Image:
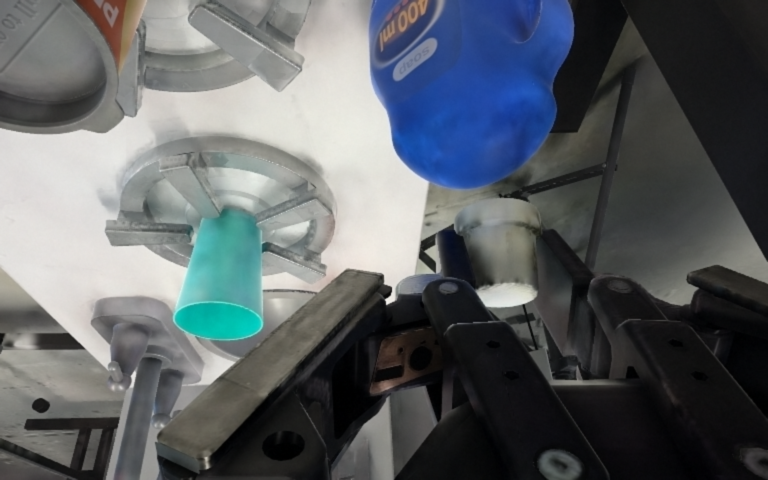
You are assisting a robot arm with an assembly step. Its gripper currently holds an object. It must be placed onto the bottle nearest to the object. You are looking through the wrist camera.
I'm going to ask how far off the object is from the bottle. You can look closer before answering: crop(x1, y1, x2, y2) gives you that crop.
crop(370, 110, 570, 310)
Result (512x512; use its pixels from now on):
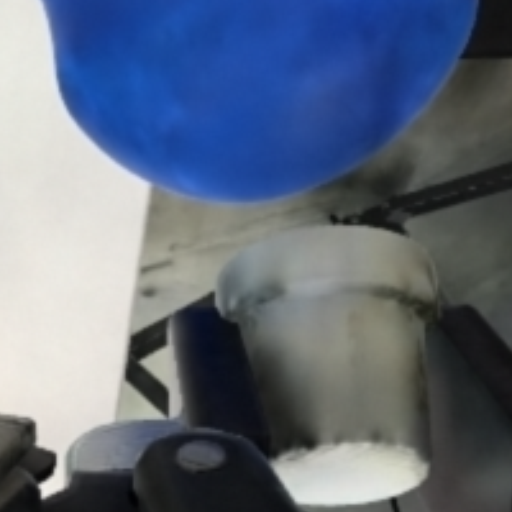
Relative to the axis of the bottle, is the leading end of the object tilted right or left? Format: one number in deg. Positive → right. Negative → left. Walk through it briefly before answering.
Leading end at (323, 279)
20 mm back along its center line: (338, 436)
If it were straight, that would be at (353, 425)
The difference has a component of 17.6 px left
At about 9.24 px/mm, that's 17.6 / 9.24 = 1.9 mm
Its rear end leans asin(1.9 / 20) = 5° that way, so its leading end points right
Final answer: 5
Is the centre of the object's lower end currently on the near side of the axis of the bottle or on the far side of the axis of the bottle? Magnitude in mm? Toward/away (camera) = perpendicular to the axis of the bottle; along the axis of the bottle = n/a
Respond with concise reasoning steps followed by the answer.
Leading end at (323, 279), bottle at (300, 151)
Gap along the axis ≈ 15.9 mm
Pushed straight on, it lands at (301, 177)
Its miss has a component of 25.5 px to the far side
Scale that way ≈ 5.24 px/mm
Offset = 25.5 / 5.24 = 4.9 mm
Final answer: Far side, 4.9 mm
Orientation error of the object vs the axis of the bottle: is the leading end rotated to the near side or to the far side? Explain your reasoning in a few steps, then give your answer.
Leading end at (323, 279)
20 mm back along its center line: (338, 436)
If it were straight, that would be at (353, 425)
The difference has a component of 9.9 px to the far side
At about 4.43 px/mm, that's 9.9 / 4.43 = 2.2 mm
Its rear end leans asin(2.2 / 20) = 6° that way, so its leading end points to the near side
Final answer: Near side
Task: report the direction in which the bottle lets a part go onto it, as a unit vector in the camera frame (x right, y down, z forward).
[-0.05, -0.82, 0.57]
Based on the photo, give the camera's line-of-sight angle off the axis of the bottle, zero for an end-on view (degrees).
50 deg
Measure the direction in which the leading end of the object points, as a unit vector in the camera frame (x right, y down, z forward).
[0.01, -0.89, 0.45]
